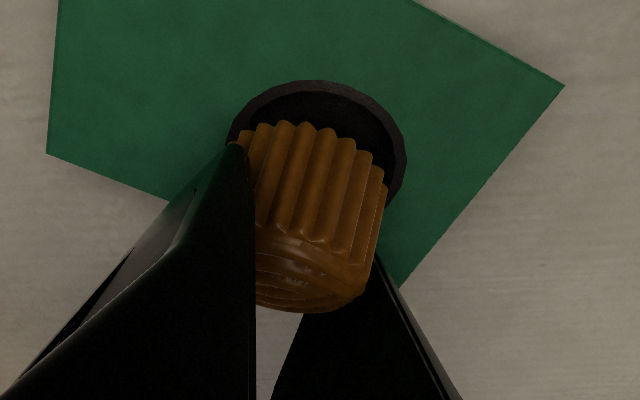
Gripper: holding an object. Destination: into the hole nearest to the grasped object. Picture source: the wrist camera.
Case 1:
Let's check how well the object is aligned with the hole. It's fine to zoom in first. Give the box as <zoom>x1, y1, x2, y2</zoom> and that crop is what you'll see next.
<zoom>80, 0, 450, 370</zoom>
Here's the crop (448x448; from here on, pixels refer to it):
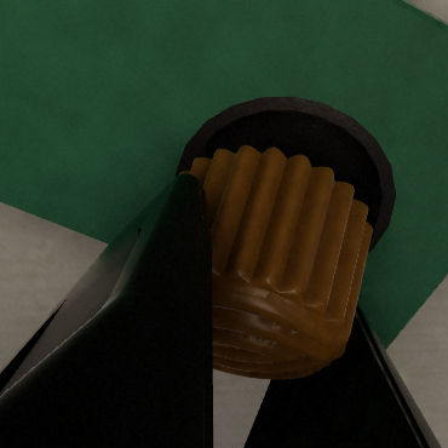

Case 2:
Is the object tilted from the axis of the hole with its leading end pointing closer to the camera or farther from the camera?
closer

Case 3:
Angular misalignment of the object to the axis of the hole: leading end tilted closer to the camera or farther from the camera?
closer

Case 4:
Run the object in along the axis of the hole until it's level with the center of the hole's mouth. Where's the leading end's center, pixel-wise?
[274, 200]

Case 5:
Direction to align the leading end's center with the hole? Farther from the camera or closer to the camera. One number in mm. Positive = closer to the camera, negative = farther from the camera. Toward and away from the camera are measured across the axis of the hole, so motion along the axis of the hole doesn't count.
+0.4

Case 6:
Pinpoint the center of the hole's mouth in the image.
[284, 199]

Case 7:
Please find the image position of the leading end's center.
[271, 219]

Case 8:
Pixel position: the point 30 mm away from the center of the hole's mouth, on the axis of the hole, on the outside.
[267, 328]

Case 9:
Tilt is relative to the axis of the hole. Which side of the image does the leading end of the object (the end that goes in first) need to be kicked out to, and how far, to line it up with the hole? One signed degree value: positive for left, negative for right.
6°

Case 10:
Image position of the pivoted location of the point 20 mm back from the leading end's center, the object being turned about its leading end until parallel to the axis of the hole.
[257, 304]
